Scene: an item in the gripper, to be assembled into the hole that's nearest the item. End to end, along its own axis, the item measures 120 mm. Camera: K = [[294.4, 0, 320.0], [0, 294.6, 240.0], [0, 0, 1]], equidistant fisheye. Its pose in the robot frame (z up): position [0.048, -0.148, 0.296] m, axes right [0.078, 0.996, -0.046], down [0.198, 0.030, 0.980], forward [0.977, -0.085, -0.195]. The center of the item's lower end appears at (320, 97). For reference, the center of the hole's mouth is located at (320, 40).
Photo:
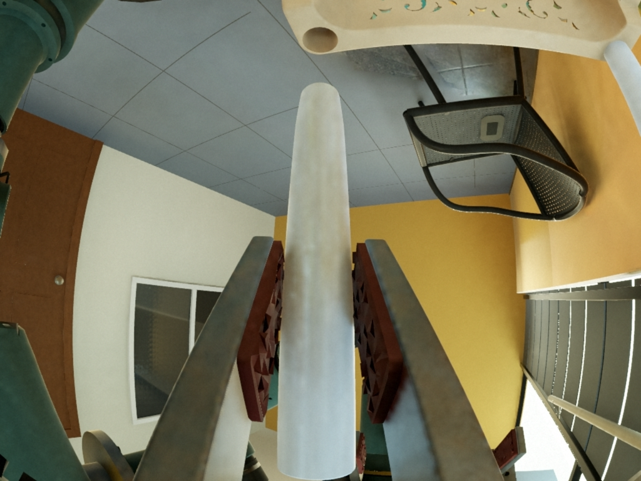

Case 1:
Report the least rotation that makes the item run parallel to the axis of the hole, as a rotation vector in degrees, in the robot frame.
[3, 14, 0]
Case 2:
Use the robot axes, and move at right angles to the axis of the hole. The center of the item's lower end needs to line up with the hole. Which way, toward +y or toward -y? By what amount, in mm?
-y, 2 mm
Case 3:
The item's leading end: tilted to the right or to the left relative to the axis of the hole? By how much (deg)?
left, 1 deg
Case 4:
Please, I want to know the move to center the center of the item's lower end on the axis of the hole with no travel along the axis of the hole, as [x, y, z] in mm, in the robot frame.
[-0.5, -1.6, 0.0]
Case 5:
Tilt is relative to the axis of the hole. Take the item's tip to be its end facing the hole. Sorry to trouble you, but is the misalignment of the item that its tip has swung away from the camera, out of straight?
Yes
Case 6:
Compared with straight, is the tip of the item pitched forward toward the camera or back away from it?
The tip is pitched back away from the camera.
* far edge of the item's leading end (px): (319, 111)
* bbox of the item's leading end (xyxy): [300, 81, 339, 111]
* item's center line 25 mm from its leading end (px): (319, 141)
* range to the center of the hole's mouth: 14.5 cm
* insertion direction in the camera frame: [0.05, -0.98, 0.19]
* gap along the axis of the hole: 36 mm
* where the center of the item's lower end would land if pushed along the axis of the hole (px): (323, 40)
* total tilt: 15 deg
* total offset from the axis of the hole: 2 mm
